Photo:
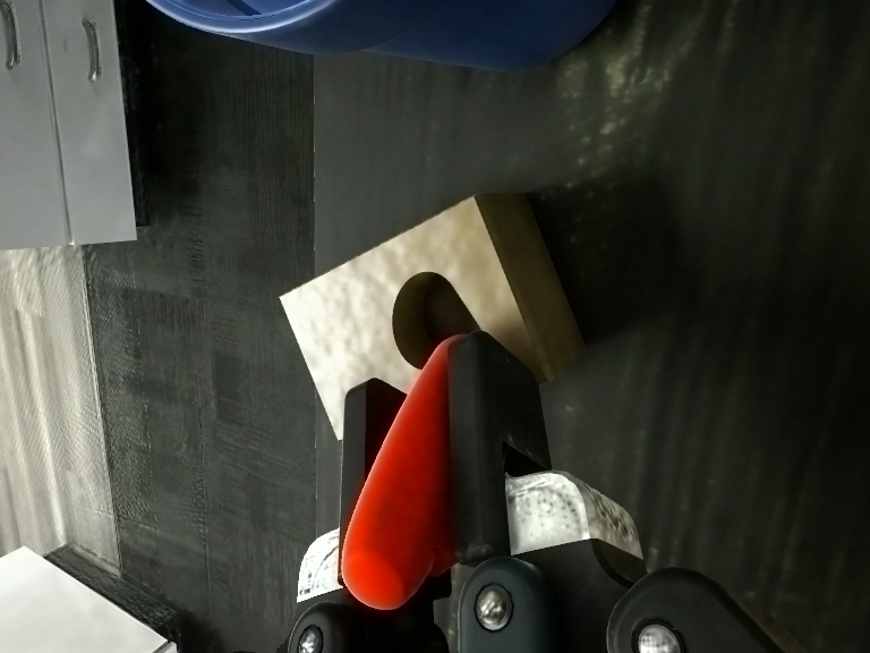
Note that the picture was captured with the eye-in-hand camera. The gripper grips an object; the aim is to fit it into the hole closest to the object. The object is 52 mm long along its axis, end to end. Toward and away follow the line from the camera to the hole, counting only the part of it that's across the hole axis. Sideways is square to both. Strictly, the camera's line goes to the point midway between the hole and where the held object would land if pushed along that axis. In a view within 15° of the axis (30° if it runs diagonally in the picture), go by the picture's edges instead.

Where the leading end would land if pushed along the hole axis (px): (483, 370)
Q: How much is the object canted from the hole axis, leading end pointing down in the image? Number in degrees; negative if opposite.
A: -19
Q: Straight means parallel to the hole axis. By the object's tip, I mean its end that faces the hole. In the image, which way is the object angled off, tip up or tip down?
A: Tip up
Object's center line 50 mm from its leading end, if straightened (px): (316, 487)
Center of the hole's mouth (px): (432, 324)
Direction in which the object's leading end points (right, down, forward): [0.30, -0.49, 0.82]
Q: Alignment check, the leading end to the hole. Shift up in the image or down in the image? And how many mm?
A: Up, 14.5 mm
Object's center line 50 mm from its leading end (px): (384, 582)
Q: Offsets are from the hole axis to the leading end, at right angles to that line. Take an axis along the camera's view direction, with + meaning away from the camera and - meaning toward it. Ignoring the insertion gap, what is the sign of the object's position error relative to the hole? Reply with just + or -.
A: -
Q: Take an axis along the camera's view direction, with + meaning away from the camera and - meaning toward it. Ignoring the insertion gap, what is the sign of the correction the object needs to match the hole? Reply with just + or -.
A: +
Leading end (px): (473, 377)
